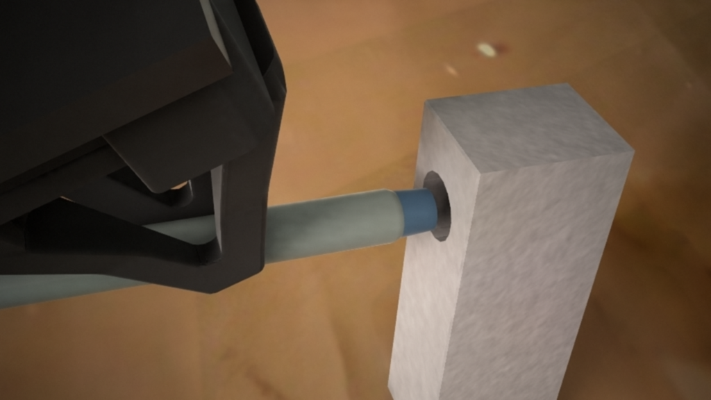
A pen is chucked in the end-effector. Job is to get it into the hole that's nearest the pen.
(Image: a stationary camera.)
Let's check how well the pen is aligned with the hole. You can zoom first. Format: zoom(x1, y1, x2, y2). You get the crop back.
zoom(180, 10, 490, 320)
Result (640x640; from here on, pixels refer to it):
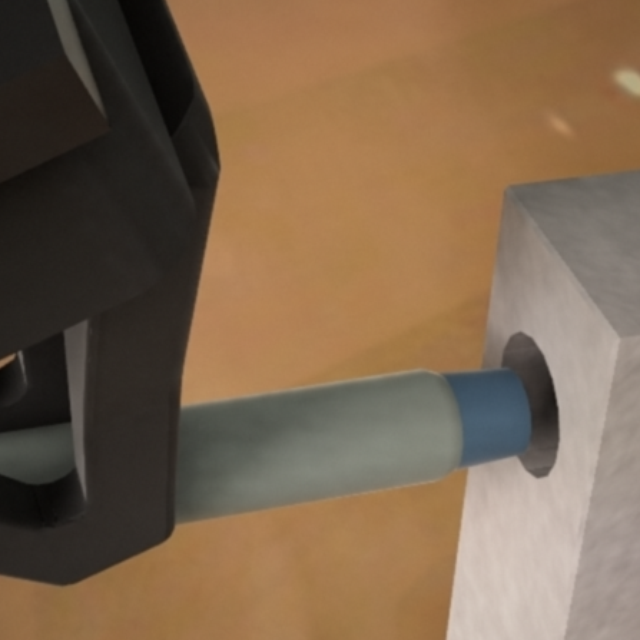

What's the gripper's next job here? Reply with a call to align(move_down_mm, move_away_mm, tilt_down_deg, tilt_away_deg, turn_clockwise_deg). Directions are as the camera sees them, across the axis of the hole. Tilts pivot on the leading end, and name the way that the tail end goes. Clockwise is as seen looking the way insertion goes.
align(-0.5, 0.3, 0, 2, 0)

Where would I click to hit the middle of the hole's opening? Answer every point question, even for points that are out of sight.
[528, 405]

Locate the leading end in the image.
[512, 411]

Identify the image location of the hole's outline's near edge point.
[557, 400]

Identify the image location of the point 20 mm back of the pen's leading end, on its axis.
[356, 436]

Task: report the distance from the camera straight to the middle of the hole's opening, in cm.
21.6 cm

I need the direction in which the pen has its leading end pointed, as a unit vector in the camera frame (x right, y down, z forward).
[0.94, -0.14, 0.32]

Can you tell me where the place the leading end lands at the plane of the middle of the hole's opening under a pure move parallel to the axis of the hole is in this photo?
[530, 408]

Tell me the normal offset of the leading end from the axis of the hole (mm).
0.6
